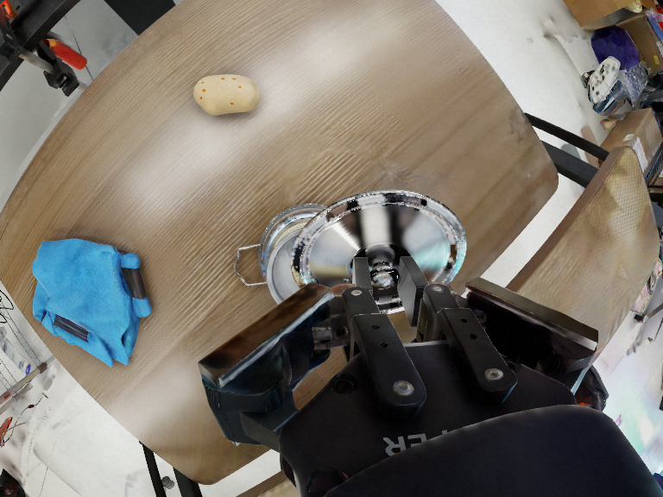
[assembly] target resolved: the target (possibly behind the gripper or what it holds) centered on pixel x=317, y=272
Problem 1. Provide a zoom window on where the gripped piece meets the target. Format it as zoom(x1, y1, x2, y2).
zoom(220, 50, 570, 400)
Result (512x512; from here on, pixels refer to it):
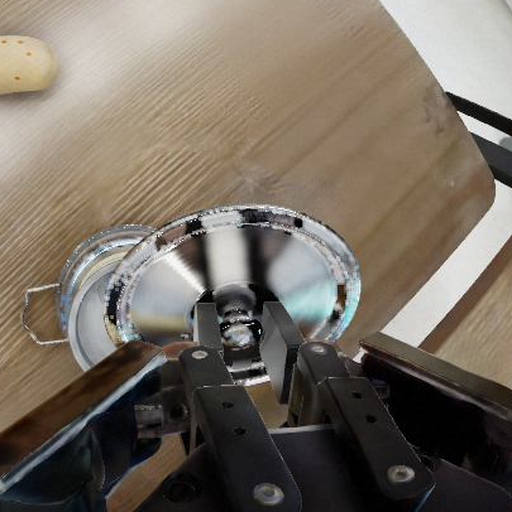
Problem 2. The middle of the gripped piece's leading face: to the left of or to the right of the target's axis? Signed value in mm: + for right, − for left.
31.3
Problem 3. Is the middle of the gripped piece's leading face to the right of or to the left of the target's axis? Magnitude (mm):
right, 31.3 mm
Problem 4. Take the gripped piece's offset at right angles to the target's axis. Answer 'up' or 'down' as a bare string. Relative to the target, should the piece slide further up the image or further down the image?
down
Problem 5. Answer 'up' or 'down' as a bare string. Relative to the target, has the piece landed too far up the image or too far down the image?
up
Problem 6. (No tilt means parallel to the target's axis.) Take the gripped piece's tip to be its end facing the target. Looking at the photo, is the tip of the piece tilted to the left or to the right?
To the right.
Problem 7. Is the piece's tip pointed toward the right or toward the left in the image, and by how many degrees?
Toward the right, 4°
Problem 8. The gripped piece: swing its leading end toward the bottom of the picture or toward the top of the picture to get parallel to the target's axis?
down
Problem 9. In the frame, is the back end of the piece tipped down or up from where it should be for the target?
down
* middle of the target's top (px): [142, 324]
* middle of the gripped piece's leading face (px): [233, 308]
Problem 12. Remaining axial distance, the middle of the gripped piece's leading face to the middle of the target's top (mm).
Unclear when looking along the axis: probably 31 to 53 mm. A look from the side would settle it.
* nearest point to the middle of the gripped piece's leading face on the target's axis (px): [151, 348]
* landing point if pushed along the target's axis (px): [209, 292]
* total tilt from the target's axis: 36 degrees
